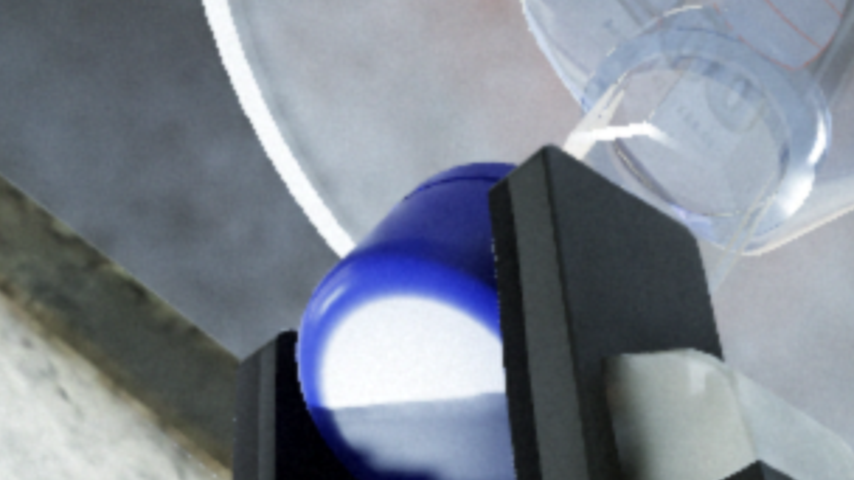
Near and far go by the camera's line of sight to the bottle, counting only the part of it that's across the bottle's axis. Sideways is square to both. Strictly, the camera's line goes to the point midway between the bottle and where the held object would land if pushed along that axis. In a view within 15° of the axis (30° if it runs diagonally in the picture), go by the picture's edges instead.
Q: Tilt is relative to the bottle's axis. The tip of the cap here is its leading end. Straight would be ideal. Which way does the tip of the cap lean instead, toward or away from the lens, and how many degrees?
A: Away from the lens, 9°
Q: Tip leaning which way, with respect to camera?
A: Away from the camera.
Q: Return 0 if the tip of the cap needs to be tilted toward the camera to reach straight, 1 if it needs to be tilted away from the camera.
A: 0
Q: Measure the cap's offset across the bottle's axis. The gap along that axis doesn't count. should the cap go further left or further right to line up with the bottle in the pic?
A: further right
